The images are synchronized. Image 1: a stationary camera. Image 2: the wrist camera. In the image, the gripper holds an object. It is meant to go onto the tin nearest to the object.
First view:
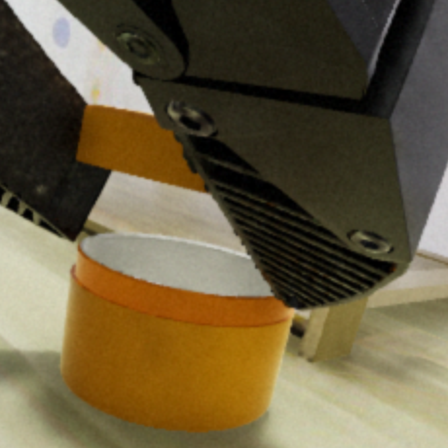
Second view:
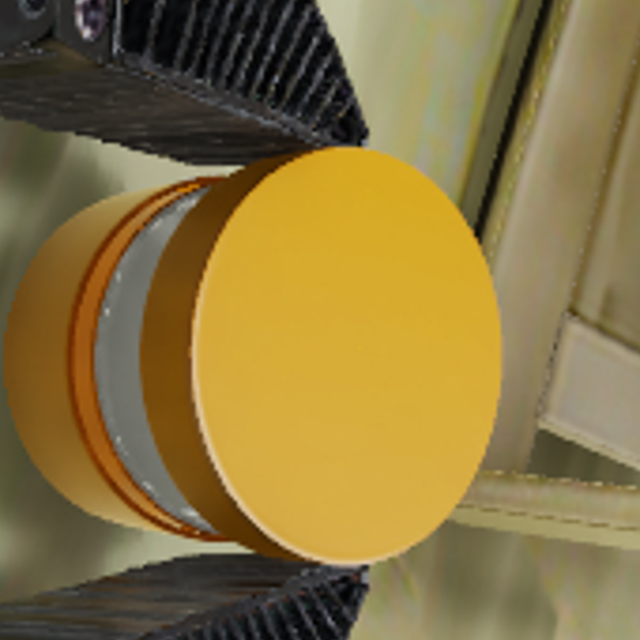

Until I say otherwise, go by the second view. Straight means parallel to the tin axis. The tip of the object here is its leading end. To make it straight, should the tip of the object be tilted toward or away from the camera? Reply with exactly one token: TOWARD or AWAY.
AWAY
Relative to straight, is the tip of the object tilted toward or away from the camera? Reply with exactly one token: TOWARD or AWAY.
TOWARD
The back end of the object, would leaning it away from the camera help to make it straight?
No
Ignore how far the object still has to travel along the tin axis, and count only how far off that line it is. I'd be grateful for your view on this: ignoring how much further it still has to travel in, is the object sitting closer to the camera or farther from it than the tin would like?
closer
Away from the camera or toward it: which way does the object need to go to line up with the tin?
away
